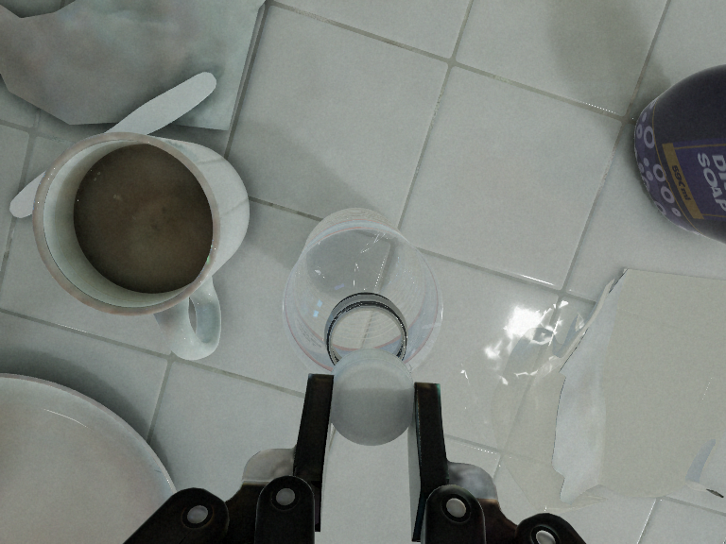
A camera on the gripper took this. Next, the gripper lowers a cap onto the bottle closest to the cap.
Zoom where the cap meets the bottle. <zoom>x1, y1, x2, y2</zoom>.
<zoom>250, 300, 460, 510</zoom>
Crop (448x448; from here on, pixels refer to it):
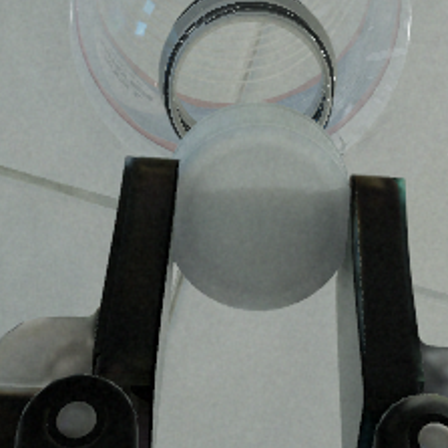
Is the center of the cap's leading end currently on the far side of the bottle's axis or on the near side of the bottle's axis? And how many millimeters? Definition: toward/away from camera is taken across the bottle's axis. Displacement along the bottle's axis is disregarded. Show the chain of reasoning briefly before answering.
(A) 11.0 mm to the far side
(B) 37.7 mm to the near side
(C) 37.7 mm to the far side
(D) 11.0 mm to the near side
Leading end at (256, 192), bottle at (250, 95)
Gap along the axis ≈ 10.3 mm
Pushed straight on, it lands at (253, 167)
Its miss has a component of 72.1 px to the far side
Scale that way ≈ 6.57 px/mm
Offset = 72.1 / 6.57 = 11.0 mm
So: A
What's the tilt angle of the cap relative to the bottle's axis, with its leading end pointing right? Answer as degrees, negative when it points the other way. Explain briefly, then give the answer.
Leading end at (256, 192)
10 mm back along its center line: (258, 214)
If it were straight, that would be at (259, 218)
The difference has a component of 0.7 px left
At about 7.55 px/mm, that's 0.7 / 7.55 = 0.1 mm
Its rear end leans asin(0.1 / 10) = 1° that way, so its leading end points right
So: 1
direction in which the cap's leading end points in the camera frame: [-0.01, -0.10, 0.99]
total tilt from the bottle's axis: 4°
